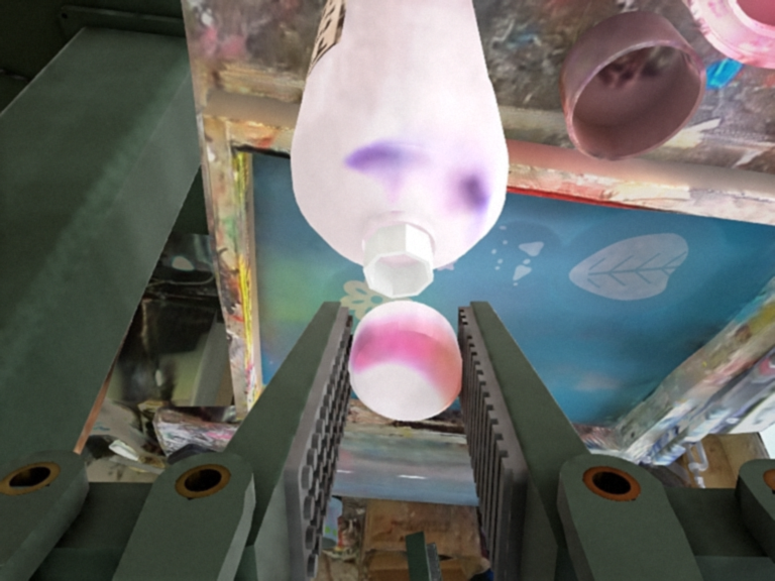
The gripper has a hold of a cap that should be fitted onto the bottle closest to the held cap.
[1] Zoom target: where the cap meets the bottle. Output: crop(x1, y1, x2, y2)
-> crop(210, 170, 540, 500)
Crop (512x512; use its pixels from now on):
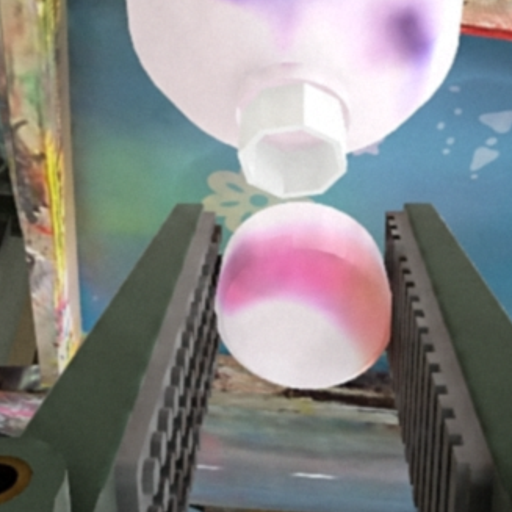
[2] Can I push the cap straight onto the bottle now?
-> No. Swing the cap's back end 30° to the far side, pivoting on its leading end. Shift the cap 2 mm left and 9 mm to the far side. Then push it straight on.
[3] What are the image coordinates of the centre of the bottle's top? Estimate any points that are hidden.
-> (292, 163)
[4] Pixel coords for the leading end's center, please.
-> (303, 275)
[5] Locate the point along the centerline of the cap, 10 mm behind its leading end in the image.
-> (303, 302)
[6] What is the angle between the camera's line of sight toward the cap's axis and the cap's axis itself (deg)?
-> 25°
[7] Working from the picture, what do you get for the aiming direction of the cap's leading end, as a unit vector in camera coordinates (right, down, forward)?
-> [0.03, -0.33, 0.94]
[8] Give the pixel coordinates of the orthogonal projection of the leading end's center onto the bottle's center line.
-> (288, 304)
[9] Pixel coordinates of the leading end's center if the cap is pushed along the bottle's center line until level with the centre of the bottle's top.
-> (305, 132)
